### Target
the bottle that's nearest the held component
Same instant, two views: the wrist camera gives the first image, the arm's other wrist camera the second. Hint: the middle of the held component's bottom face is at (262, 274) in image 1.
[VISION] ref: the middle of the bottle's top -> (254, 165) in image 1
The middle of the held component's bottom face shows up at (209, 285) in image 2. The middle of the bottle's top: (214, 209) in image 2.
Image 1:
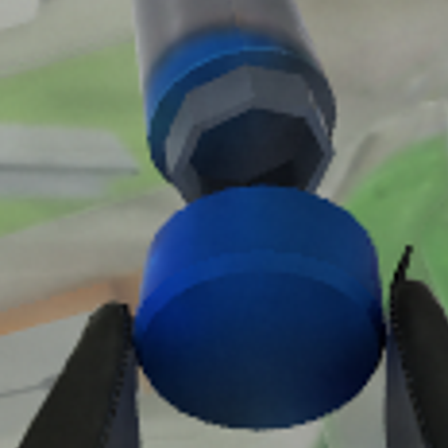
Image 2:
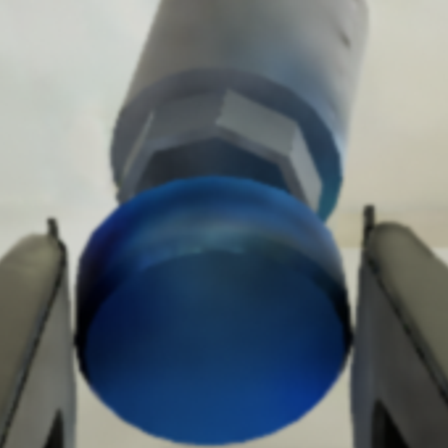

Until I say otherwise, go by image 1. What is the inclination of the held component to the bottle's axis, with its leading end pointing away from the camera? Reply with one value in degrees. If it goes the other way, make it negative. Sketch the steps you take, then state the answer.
If it were straight, the held component would be seen about 51° from end-on
It's seen about 49° from end-on
Its tail end leans 51 - 49 = 2° closer to the camera, so its leading end points farther from the camera
Answer: +2
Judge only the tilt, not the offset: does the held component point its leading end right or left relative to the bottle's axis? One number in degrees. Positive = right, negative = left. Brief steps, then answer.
Leading end at (262, 274)
10 mm back along its center line: (260, 356)
If it were straight, that would be at (281, 354)
The difference has a component of 20.7 px left
At about 10.11 px/mm, that's 20.7 / 10.11 = 2.0 mm
Its tail end leans asin(2.0 / 10) = 12° that way, so its leading end points right
Answer: +12
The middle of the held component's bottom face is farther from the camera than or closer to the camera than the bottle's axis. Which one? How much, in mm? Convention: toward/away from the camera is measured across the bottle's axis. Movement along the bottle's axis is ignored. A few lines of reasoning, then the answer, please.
Image 1: leading end at (262, 274), bottle at (254, 165)
Image 2: leading end at (209, 285), bottle at (214, 209)
Let g be the gap along the axis, d the offset away from image 1's camera, and s the offset to the right in image 1
s ≈ -2.1 mm
In image 1 it looks 11.2 mm out along the axis: 0.7 g + 0.71 d + 0.01 s = 11.2
In image 2 it looks 7.2 mm out along the axis: 0.61 g - 0.74 d + 0.28 s = 7.2
Solving: g = 14.5 mm, d = 1.5 mm
Answer: 1.5 mm farther
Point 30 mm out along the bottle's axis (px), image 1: (311, 389)
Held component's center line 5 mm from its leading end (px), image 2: (212, 318)
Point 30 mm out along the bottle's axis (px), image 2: (162, 402)
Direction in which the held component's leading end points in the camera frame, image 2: [-0.04, -0.64, 0.76]
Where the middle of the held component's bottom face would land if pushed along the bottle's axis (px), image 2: (232, 197)
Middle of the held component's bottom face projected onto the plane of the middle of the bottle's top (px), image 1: (239, 178)
